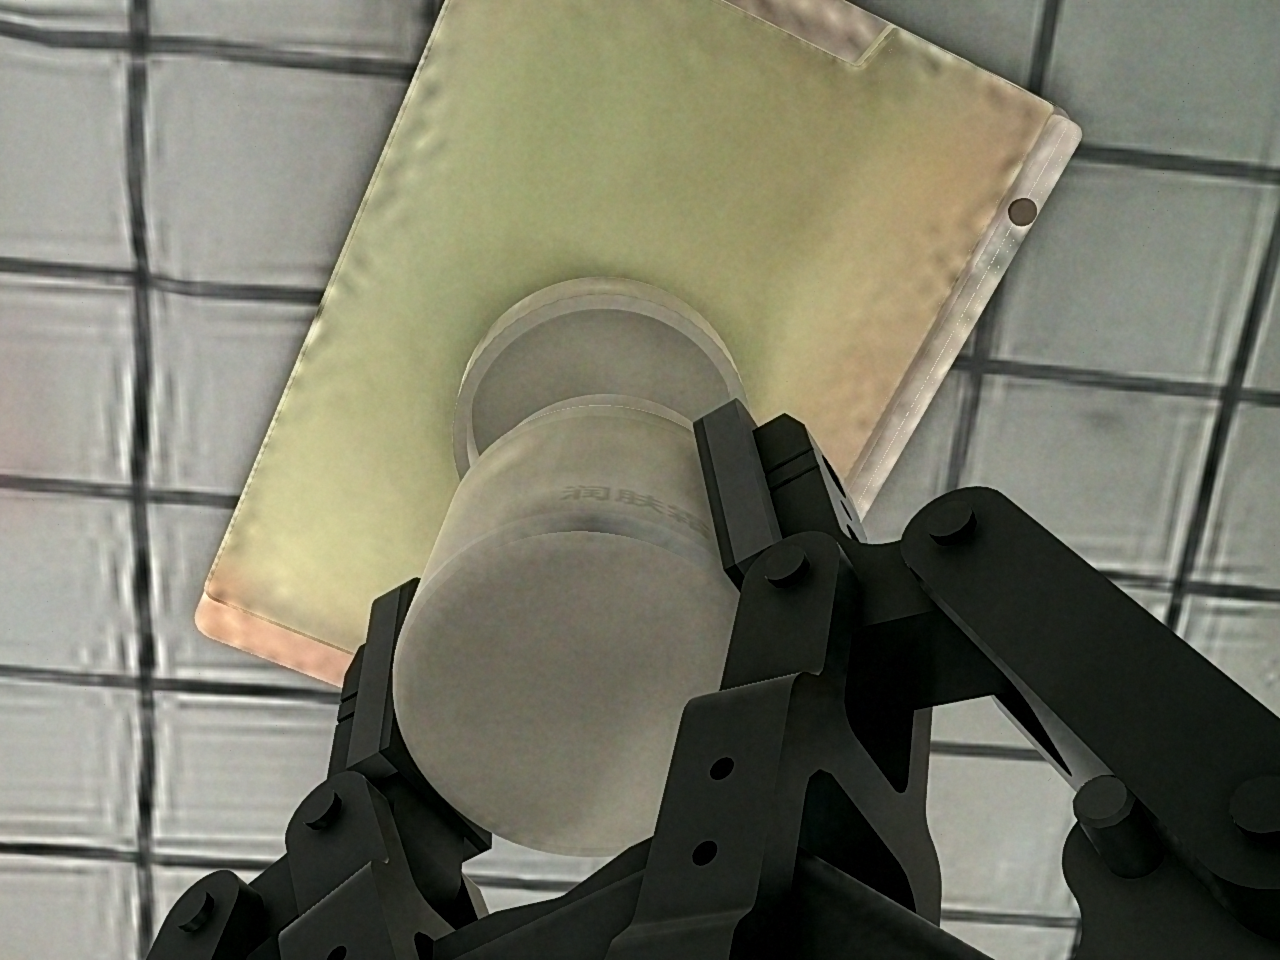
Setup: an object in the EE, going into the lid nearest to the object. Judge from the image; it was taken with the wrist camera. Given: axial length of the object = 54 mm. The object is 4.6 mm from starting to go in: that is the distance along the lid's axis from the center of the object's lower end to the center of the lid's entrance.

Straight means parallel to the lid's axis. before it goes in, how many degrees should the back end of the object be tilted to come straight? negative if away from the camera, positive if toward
+2°
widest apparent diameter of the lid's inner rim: 273 px
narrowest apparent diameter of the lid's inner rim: 254 px
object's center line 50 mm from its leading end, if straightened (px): (617, 676)
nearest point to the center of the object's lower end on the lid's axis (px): (603, 451)
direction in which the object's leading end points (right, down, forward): [0.03, -0.39, 0.92]
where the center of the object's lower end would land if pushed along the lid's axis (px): (608, 509)
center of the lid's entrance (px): (602, 441)

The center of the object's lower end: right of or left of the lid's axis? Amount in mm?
right, 0.2 mm

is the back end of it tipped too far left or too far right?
left

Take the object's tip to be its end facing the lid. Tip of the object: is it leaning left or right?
Right.
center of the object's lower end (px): (608, 520)

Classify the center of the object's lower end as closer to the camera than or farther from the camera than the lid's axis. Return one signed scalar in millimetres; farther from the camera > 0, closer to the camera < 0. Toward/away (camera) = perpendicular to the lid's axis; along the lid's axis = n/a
11.5
